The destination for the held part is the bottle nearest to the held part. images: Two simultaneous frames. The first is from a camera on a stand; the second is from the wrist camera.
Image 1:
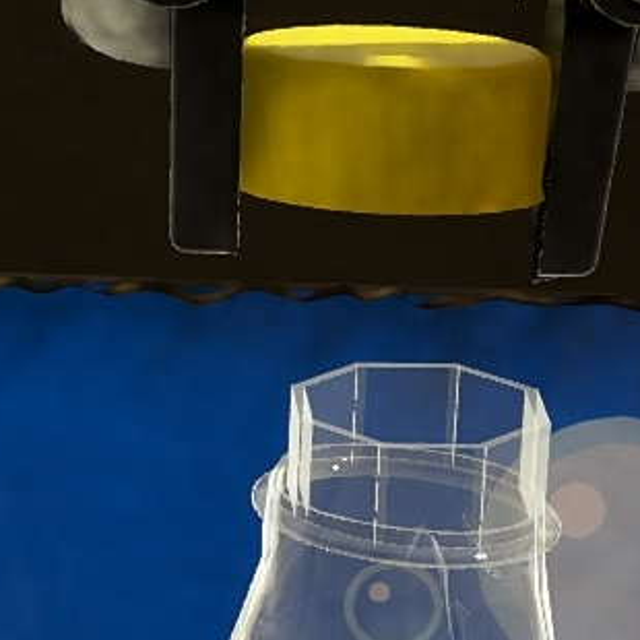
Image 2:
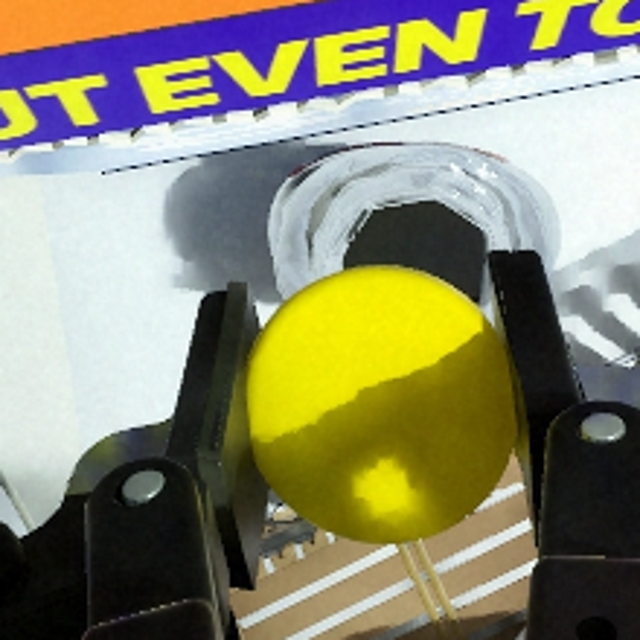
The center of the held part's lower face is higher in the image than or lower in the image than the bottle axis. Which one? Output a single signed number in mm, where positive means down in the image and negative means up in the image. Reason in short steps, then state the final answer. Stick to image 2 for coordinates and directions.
Leading end at (384, 394), bottle at (417, 282)
Gap along the axis ≈ 29.0 mm
Pushed straight on, it lands at (391, 359)
Its miss has a component of 77.2 px down in the image
Scale that way ≈ 6.14 px/mm
Offset = 77.2 / 6.14 = 12.6 mm
=> 12.6

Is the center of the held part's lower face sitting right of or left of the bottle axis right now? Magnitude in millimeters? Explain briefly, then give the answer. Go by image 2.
Leading end at (384, 394), bottle at (417, 282)
Gap along the axis ≈ 29.0 mm
Pushed straight on, it lands at (391, 359)
Its miss has a component of 26.2 px left
Scale that way ≈ 6.19 px/mm
Offset = 26.2 / 6.19 = 4.2 mm
=> left, 4.2 mm

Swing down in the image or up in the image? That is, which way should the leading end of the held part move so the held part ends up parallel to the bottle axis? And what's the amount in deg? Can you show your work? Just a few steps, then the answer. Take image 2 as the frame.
Leading end at (384, 394)
10 mm back along its center line: (380, 400)
If it were straight, that would be at (382, 409)
The difference has a component of 8.5 px up in the image
At about 7.63 px/mm, that's 8.5 / 7.63 = 1.1 mm
Its rear end leans asin(1.1 / 10) = 6° that way, so its leading end points down in the image
=> up, 6°
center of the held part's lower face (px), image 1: (387, 189)
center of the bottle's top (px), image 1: (419, 404)
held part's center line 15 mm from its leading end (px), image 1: (393, 52)
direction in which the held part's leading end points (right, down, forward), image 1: [-0.03, 0.97, 0.25]
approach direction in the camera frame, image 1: [-0.04, 0.93, 0.36]
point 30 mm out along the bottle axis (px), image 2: (416, 304)
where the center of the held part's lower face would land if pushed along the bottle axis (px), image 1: (372, 437)

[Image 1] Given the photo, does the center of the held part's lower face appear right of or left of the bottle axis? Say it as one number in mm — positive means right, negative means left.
-5.1

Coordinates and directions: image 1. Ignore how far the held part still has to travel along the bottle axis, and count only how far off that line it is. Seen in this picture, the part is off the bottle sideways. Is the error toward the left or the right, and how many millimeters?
Toward the left, 5.1 mm
